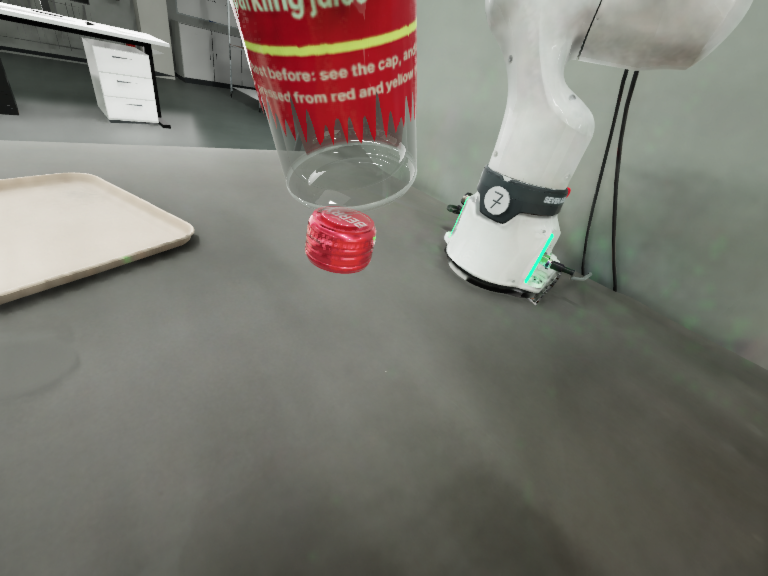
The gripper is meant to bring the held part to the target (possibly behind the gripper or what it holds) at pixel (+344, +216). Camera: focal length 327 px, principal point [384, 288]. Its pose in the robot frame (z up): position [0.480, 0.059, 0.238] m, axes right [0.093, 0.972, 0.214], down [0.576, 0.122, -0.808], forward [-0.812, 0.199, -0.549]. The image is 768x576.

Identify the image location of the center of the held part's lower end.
[353, 181]

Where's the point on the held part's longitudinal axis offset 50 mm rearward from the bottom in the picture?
[331, 34]

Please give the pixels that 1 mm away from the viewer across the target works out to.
1.0

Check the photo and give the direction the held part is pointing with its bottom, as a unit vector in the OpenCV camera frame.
[0.06, 0.66, 0.75]

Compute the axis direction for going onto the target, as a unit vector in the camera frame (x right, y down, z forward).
[-0.21, 0.81, 0.55]

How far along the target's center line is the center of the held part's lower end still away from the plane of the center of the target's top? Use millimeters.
10.1 mm

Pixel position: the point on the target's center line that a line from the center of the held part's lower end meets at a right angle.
[348, 192]

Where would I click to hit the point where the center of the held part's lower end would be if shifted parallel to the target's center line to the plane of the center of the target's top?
[349, 204]

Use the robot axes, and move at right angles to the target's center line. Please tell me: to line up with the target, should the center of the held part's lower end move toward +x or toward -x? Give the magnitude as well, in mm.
+x, 14.2 mm

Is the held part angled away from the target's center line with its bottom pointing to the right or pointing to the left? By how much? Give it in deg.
Right, 16 degrees

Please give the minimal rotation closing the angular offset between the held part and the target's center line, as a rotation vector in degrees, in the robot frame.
[-17, -13, 0]

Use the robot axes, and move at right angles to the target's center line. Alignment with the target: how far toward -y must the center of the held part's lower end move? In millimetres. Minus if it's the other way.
+2.1

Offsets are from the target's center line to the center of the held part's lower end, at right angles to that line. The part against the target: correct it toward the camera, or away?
toward the camera

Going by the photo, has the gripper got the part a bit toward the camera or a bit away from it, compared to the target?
A bit away from the camera, 14.3 mm.

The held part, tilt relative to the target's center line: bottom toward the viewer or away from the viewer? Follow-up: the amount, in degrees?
Away, 15 degrees

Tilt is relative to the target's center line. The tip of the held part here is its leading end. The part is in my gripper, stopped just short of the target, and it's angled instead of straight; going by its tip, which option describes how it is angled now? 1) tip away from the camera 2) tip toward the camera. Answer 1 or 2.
1

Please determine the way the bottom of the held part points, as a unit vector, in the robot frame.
[-0.23, 0.29, -0.93]
